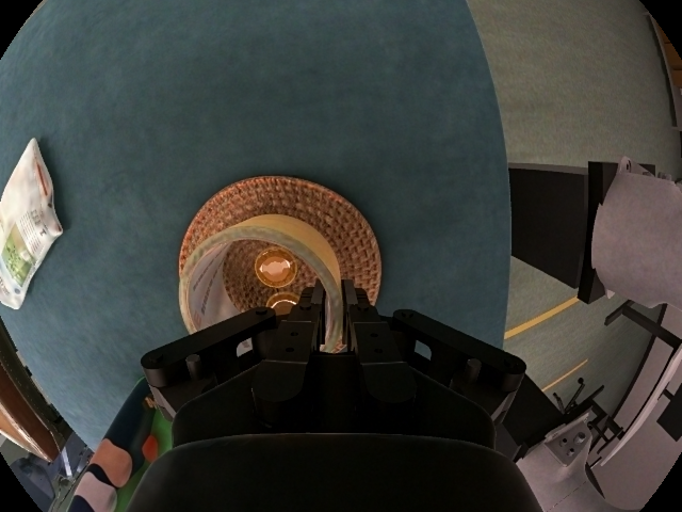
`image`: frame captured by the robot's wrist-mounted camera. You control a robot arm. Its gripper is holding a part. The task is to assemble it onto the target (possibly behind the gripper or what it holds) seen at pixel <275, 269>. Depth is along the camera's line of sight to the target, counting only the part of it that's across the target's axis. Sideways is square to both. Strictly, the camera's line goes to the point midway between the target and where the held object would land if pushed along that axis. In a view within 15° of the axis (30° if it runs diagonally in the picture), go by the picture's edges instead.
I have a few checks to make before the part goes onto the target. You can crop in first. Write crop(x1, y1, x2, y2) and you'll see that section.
crop(160, 170, 350, 360)
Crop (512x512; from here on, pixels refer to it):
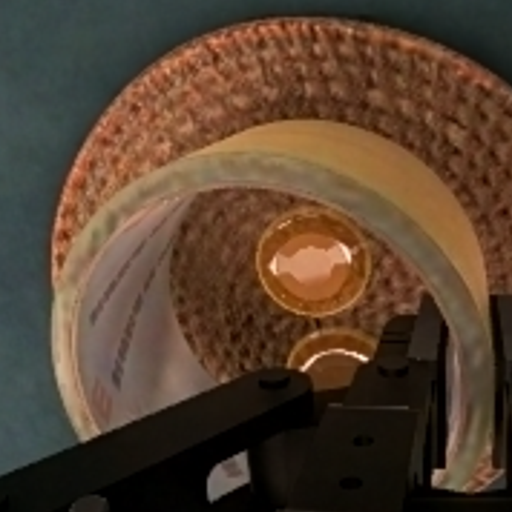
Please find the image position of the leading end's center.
(310, 295)
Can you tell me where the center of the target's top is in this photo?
(311, 267)
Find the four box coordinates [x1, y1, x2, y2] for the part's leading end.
[149, 120, 486, 445]
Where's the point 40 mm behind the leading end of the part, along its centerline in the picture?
(272, 361)
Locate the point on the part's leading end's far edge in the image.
(266, 434)
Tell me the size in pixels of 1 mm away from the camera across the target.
3.6
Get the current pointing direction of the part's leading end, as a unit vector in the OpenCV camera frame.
[-0.03, -0.26, 0.97]
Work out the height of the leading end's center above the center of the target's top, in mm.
5.0 mm
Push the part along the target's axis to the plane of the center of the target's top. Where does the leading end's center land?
(313, 287)
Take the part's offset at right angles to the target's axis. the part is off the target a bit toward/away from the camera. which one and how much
away, 5.3 mm
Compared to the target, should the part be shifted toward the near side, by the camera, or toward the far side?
Toward the near side, 5.3 mm.
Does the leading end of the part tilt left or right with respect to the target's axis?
right
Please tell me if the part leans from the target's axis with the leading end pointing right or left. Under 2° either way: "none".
right
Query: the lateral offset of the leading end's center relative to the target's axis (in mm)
5.7 mm
